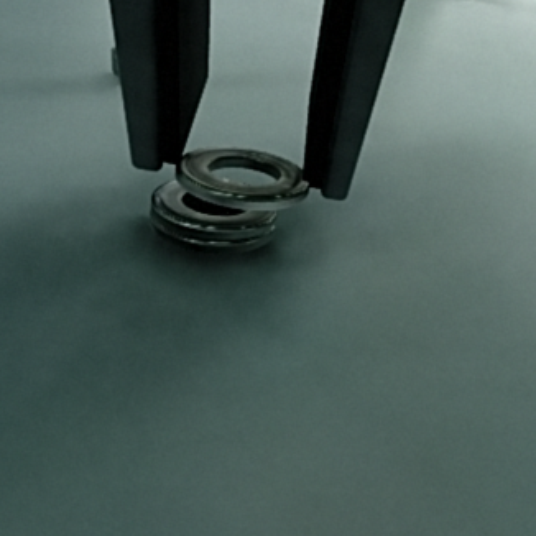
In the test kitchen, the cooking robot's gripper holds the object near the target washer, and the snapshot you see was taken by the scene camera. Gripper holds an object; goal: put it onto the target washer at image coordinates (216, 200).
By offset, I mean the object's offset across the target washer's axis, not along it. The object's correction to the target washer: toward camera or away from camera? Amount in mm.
Away from camera, 5.0 mm.
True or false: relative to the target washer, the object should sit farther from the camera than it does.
True
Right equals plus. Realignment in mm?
-3.9 mm
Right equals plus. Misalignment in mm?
3.9 mm
